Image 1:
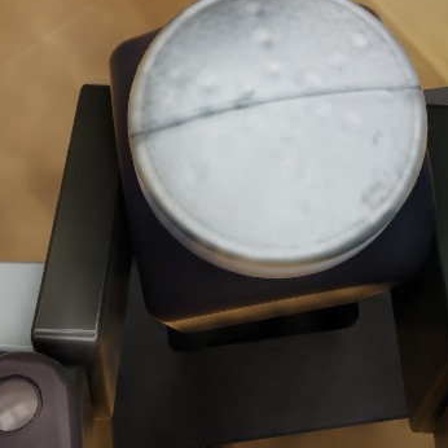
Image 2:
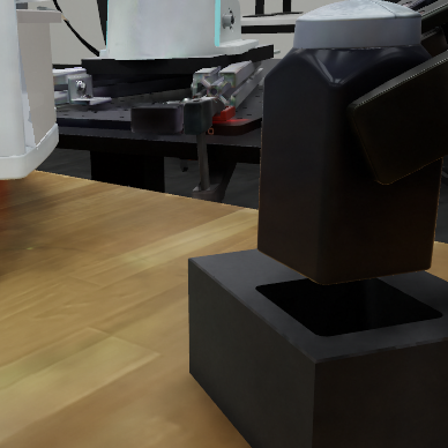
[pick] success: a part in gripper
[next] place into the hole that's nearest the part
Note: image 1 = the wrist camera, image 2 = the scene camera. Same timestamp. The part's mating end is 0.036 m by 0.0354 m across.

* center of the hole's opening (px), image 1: [247, 241]
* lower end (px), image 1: [252, 221]
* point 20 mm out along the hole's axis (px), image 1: [251, 223]
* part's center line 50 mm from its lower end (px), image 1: [277, 154]
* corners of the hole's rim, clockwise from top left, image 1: [140, 161], [327, 137], [361, 325], [161, 353]
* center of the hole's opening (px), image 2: [343, 300]
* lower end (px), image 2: [339, 259]
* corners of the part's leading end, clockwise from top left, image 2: [253, 249], [354, 236], [436, 269], [321, 287]
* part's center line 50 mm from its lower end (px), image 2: [350, 82]
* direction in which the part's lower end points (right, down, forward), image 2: [0.04, 0.96, 0.27]
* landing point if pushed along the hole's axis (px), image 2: [337, 300]
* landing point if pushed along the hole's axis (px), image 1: [250, 233]

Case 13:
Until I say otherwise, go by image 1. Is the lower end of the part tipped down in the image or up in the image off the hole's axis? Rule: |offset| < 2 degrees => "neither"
neither

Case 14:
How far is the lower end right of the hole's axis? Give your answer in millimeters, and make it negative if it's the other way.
0.5

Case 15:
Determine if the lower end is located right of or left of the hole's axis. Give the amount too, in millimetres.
right, 0.5 mm

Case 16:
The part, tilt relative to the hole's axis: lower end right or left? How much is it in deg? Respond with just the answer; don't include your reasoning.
left, 1 degree

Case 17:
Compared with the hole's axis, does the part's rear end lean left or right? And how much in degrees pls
right, 1 degree

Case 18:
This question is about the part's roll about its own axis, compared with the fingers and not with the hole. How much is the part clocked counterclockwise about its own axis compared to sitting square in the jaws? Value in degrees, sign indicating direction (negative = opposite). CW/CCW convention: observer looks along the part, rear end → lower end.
13

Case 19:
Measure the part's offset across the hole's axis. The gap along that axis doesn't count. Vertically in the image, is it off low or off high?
High

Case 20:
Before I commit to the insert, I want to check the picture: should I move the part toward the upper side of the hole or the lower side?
Move it toward the lower side in the picture.

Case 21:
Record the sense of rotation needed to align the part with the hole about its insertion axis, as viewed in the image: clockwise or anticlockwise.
clockwise

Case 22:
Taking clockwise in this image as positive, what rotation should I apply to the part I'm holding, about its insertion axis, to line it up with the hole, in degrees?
+3°
